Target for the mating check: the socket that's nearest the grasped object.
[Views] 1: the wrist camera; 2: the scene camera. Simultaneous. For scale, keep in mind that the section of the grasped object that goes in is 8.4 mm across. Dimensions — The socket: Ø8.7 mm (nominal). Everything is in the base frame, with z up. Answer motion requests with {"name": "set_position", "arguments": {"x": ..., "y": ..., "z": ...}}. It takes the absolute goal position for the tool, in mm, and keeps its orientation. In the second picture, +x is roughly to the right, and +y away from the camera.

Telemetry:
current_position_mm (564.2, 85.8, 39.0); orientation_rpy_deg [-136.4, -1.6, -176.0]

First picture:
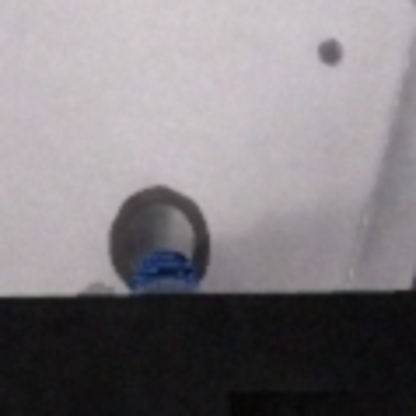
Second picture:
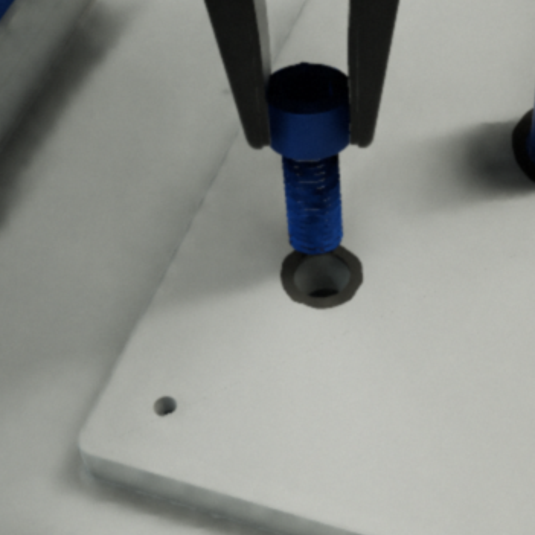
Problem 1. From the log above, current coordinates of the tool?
(564.2, 85.8, 39.0)

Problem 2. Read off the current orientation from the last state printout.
[-136.4, -1.6, -176.0]
